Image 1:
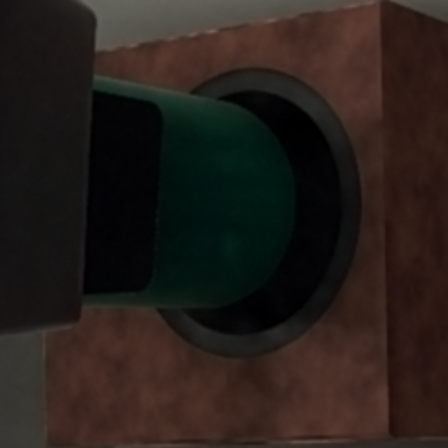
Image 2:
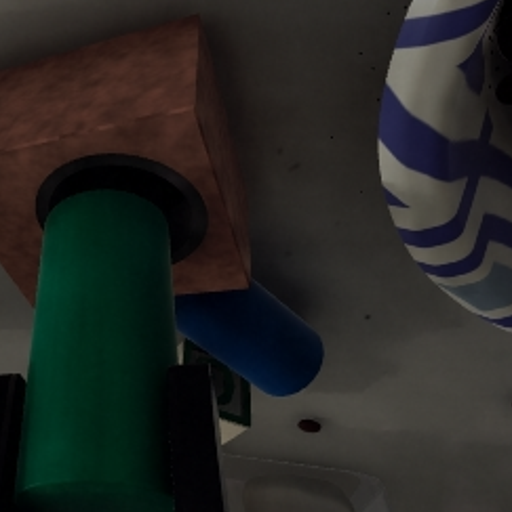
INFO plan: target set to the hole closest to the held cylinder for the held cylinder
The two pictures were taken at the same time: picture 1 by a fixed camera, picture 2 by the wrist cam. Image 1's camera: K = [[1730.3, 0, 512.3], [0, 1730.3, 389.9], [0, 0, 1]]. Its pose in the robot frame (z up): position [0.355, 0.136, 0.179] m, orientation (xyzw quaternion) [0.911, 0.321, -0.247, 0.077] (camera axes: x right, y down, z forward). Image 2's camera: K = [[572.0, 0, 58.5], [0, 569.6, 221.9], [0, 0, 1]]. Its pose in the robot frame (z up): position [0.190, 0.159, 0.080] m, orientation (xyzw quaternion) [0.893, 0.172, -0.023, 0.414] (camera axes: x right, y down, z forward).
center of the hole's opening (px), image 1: [242, 213]
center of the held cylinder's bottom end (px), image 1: [208, 204]
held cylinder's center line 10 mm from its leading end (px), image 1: [165, 199]
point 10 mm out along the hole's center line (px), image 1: [195, 205]
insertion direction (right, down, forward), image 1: [0.50, 0.02, 0.87]
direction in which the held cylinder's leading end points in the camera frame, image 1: [0.41, -0.03, 0.91]
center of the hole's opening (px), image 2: [119, 219]
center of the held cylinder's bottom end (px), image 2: [105, 231]
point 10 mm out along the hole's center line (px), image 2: [114, 251]
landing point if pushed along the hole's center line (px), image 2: [108, 218]
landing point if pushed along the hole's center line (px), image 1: [228, 208]
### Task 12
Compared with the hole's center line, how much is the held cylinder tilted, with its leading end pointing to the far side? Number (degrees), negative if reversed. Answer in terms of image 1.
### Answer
+6
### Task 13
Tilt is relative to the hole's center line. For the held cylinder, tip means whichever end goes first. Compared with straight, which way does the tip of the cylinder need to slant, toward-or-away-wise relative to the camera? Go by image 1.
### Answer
Toward the camera
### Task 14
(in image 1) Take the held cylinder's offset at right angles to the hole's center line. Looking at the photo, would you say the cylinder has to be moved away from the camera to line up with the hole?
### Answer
No
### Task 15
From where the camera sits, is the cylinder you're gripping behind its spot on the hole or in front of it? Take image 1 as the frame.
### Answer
Behind
